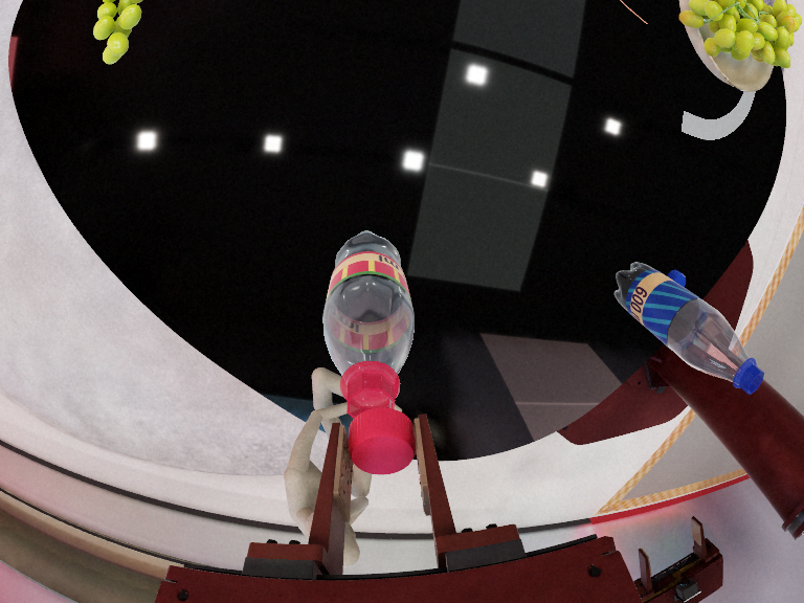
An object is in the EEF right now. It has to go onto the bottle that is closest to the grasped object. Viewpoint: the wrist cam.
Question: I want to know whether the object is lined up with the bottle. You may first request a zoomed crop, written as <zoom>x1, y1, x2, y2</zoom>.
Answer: <zoom>320, 360, 440, 480</zoom>
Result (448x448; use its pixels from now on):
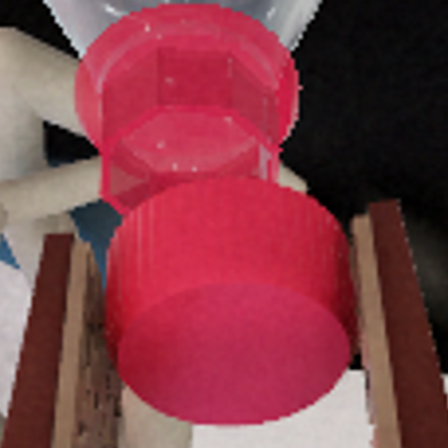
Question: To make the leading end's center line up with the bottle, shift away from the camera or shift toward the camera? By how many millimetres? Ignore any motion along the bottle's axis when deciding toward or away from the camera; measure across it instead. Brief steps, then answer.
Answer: Leading end at [228, 263], bottle at [189, 173]
Gap along the axis ≈ 14.0 mm
Pushed straight on, it lands at [224, 190]
Its miss has a component of 18.0 px away from the camera
Scale that way ≈ 5.54 px/mm
Offset = 18.0 / 5.54 = 3.2 mm
Answer: Toward, 3.2 mm
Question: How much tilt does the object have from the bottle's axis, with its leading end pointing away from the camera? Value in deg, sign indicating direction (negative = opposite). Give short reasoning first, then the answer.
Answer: Leading end at [228, 263]
10 mm back along its center line: [231, 322]
If it were straight, that would be at [232, 320]
The difference has a component of 1.0 px away from the camera
At about 5.48 px/mm, that's 1.0 / 5.48 = 0.2 mm
Its tail end leans asin(0.2 / 10) = 1° that way, so its leading end points toward the camera
Answer: -1
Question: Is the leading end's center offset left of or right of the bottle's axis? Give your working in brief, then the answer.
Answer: Leading end at [228, 263], bottle at [189, 173]
Gap along the axis ≈ 14.0 mm
Pushed straight on, it lands at [224, 190]
Its miss has a component of 33.8 px right
Scale that way ≈ 7.58 px/mm
Offset = 33.8 / 7.58 = 4.5 mm
Answer: Right
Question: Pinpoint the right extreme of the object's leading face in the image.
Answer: [349, 257]
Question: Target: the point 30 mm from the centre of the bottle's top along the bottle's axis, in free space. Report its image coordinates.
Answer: [195, 341]
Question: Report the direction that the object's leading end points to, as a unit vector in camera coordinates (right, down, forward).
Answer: [-0.08, -0.45, 0.89]
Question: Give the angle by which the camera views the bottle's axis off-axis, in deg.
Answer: 41 degrees
